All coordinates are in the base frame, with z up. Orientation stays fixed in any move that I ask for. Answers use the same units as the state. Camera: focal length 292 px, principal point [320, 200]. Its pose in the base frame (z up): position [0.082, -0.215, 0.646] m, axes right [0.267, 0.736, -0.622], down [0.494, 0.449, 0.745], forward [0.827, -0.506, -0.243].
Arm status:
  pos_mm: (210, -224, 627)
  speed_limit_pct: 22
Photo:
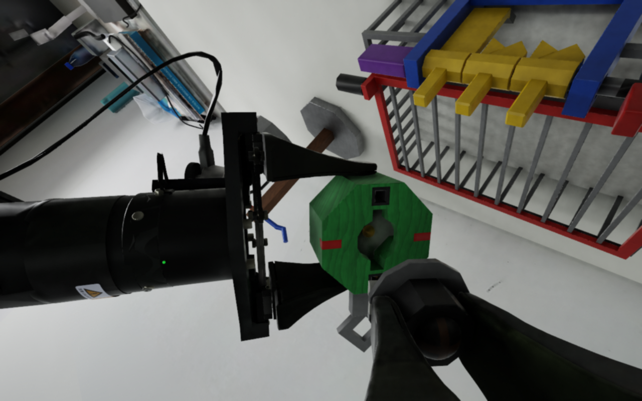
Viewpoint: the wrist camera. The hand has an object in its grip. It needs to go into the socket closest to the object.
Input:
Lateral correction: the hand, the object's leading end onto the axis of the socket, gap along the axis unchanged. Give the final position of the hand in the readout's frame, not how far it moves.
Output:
(207, -224, 621)
